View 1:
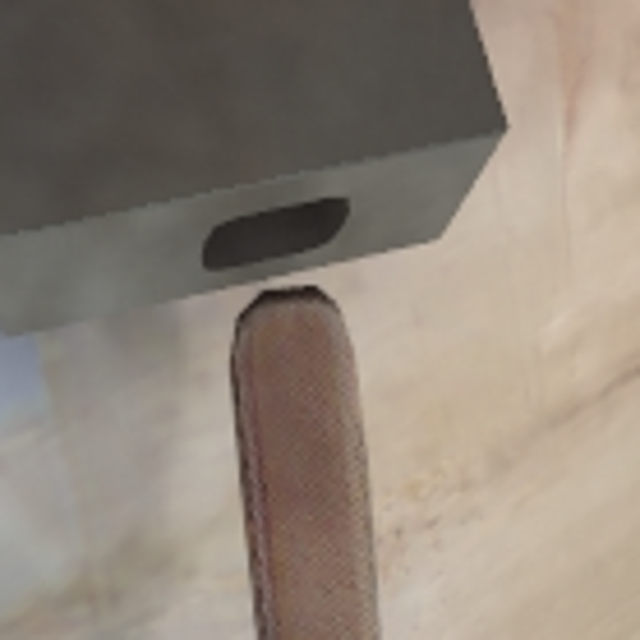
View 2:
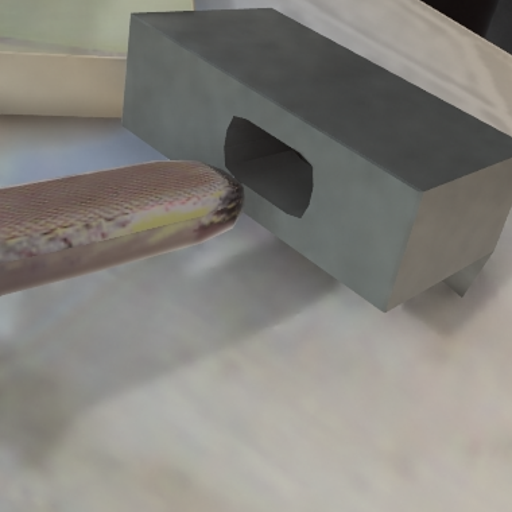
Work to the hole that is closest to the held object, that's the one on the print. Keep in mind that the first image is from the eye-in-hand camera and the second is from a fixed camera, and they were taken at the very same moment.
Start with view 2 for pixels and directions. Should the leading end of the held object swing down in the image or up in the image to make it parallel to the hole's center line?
up
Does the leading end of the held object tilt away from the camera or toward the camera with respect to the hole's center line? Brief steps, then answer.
Leading end at (230, 190)
30 mm back along its center line: (73, 221)
If it were straight, that would be at (91, 229)
The difference has a component of 18.5 px away from the camera
At about 2.98 px/mm, that's 18.5 / 2.98 = 6.2 mm
Its tail end leans asin(6.2 / 30) = 12° that way, so its leading end points toward the camera
So: toward
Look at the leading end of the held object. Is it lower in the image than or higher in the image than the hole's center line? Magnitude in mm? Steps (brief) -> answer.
Leading end at (230, 190), hole at (266, 166)
Gap along the axis ≈ 9.1 mm
Pushed straight in, it lands at (264, 180)
Its miss has a component of 12.9 px down in the image
Scale that way ≈ 4.85 px/mm
Offset = 12.9 / 4.85 = 2.7 mm
So: lower, 2.7 mm
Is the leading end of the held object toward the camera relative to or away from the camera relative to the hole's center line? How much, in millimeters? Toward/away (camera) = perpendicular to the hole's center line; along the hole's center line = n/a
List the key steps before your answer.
View 2: leading end at (230, 190), hole at (266, 166)
View 1: leading end at (287, 296), hole at (274, 235)
Let g be the gap along the axis, d the offset away from view 2's camera, and s the offset downward in view 2
s ≈ 2.7 mm
In view 2 it looks 8.1 mm out along the axis: 0.75 g + 0.66 d - 0.01 s = 8.1
In view 1 it looks -0.9 mm across the axis (right is positive): -0.95 d + 0.3 s = -0.9
Solving: g = 9.3 mm, d = 1.8 mm
So: away, 1.8 mm
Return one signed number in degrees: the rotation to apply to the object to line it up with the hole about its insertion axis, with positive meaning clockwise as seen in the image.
9
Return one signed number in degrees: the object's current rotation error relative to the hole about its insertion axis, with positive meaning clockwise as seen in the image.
-9
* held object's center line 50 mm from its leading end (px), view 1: (306, 584)
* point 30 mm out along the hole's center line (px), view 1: (325, 402)
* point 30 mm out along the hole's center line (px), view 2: (139, 200)
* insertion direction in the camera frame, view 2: [0.57, -0.26, 0.78]
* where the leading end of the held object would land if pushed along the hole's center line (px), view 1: (272, 246)
